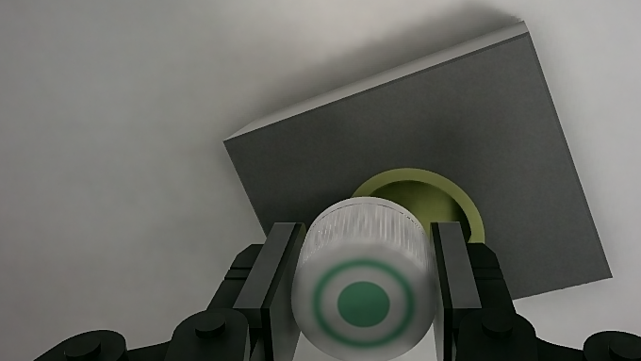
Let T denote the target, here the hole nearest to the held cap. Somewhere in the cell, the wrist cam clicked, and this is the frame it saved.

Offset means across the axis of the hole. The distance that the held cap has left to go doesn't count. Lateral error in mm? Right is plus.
-8.9 mm
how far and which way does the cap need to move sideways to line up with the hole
8.9 mm right
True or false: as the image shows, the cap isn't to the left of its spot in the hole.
False
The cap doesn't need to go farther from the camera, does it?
Yes, it does.
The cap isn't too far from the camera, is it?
No, it isn't.
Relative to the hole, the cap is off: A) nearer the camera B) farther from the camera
A
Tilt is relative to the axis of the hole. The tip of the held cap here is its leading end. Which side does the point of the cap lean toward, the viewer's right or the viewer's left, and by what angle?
The viewer's left, 10°
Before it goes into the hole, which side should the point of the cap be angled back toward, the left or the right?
It should be angled back toward the right.
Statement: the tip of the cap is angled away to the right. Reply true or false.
false
